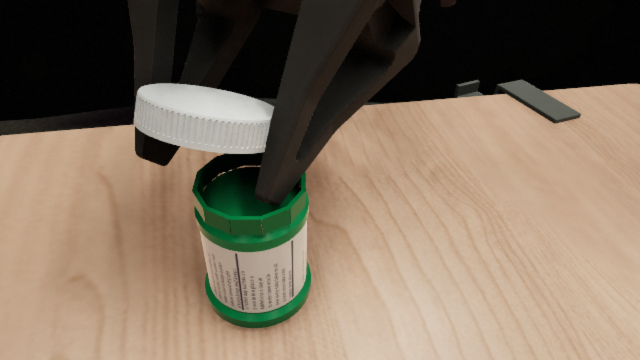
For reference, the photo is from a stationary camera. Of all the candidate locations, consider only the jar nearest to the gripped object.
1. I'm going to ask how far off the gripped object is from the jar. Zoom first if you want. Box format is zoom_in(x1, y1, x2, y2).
zoom_in(120, 10, 440, 330)
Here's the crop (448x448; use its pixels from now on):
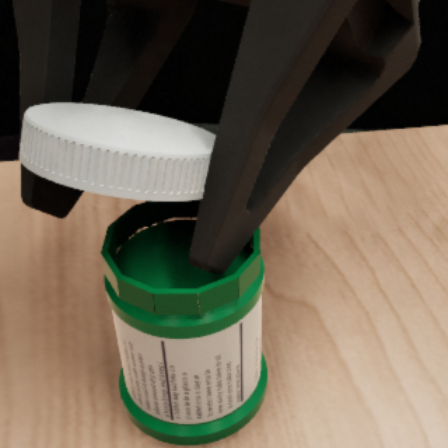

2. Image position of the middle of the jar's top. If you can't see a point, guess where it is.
[182, 239]

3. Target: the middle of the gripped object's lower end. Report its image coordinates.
[123, 169]

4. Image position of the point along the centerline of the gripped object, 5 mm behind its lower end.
[126, 146]

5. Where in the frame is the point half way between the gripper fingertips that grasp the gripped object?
[120, 241]

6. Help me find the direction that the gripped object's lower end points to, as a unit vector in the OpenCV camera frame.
[-0.21, 0.93, 0.31]

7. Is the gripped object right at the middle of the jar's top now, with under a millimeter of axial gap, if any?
No

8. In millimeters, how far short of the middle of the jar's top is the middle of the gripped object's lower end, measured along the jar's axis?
16.0 mm

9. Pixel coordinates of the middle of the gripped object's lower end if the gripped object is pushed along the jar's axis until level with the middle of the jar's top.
[132, 229]

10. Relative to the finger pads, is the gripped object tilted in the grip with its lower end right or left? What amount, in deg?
0 degrees

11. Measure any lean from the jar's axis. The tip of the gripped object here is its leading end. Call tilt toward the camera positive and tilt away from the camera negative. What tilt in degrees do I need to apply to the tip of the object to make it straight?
-18°

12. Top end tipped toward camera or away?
away

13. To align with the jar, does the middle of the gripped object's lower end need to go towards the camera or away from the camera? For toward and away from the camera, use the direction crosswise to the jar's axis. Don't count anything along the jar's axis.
Towards

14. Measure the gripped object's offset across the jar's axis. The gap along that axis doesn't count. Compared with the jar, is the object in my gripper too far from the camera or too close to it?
It's too far from the camera.

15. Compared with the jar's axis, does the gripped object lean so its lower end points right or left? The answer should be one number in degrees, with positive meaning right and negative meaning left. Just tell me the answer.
-15

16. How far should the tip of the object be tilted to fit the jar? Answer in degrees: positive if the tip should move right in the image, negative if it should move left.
+15°

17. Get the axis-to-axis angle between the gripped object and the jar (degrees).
23
